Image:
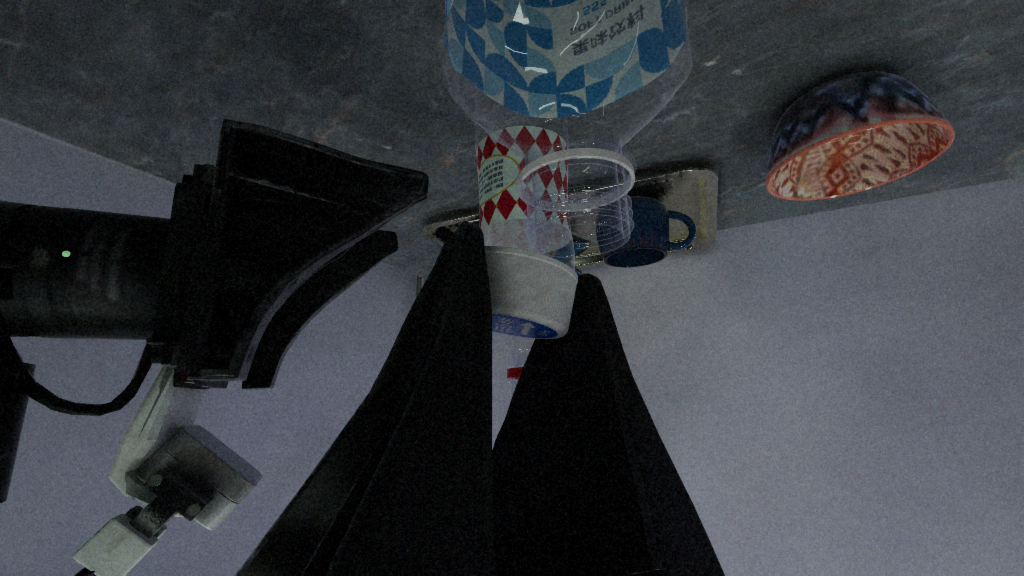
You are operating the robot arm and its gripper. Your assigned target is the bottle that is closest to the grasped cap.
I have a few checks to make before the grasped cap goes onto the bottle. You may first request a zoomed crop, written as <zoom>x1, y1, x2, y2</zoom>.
<zoom>310, 120, 670, 480</zoom>
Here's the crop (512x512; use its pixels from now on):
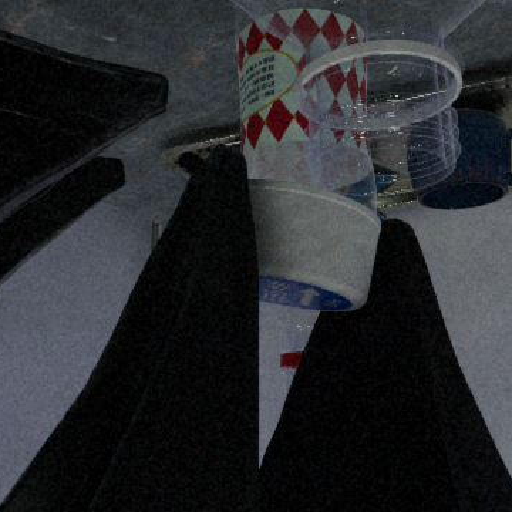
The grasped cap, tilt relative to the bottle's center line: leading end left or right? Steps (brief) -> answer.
Leading end at (296, 212)
10 mm back along its center line: (285, 266)
If it were straight, that would be at (298, 267)
The difference has a component of 12.1 px left
At about 5.75 px/mm, that's 12.1 / 5.75 = 2.1 mm
Its tail end leans asin(2.1 / 10) = 12° that way, so its leading end points right
Answer: Right
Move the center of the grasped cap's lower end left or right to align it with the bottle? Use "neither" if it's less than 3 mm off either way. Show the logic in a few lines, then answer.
Leading end at (296, 212), bottle at (380, 174)
Gap along the axis ≈ 5.4 mm
Pushed straight on, it lands at (295, 184)
Its miss has a component of 85.2 px left
Scale that way ≈ 5.67 px/mm
Offset = 85.2 / 5.67 = 15.0 mm
Answer: Right
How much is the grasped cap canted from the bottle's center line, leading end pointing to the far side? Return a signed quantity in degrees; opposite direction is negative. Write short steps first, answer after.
Leading end at (296, 212)
10 mm back along its center line: (285, 266)
If it were straight, that would be at (298, 267)
The difference has a component of 0.4 px to the near side
At about 1.3 px/mm, that's 0.4 / 1.3 = 0.3 mm
Its tail end leans asin(0.3 / 10) = 2° that way, so its leading end points to the far side
Answer: 2
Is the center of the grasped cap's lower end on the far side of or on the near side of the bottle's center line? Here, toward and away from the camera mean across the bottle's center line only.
Far side
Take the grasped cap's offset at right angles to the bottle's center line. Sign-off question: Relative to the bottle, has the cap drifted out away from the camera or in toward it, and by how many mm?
Out away from the camera, 2.4 mm
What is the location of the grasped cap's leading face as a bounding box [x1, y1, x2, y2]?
[212, 178, 381, 239]
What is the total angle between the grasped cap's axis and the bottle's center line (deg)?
12
